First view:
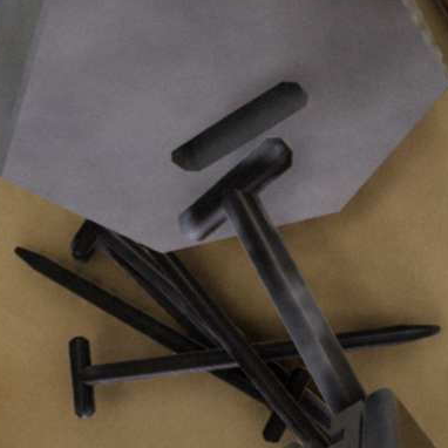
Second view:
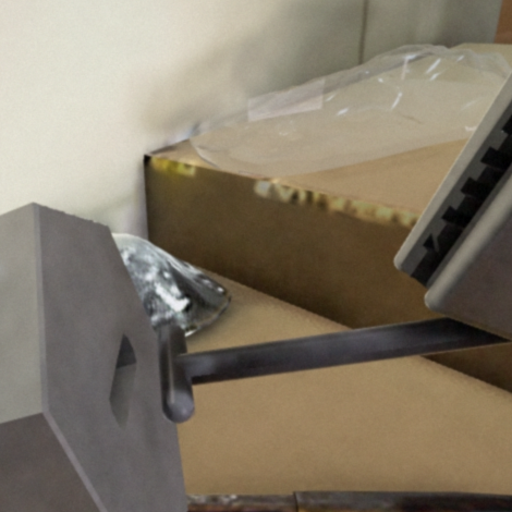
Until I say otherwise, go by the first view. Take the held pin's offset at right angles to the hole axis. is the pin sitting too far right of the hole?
no

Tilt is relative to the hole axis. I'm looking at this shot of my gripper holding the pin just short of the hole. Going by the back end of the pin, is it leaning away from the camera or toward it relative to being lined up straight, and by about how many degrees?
Away from the camera, 9°

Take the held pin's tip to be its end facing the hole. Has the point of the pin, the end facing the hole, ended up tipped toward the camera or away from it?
Toward the camera

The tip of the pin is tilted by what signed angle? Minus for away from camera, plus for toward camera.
+9°

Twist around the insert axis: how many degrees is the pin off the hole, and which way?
9°, counterclockwise

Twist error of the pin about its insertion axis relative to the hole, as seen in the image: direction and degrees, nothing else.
counterclockwise 9°

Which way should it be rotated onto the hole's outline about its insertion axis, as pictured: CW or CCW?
CW

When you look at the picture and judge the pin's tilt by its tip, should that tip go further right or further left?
The tip should go further right.

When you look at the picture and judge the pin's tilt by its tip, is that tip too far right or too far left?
The tip is too far left.

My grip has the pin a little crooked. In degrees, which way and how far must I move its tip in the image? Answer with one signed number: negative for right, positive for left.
-11°
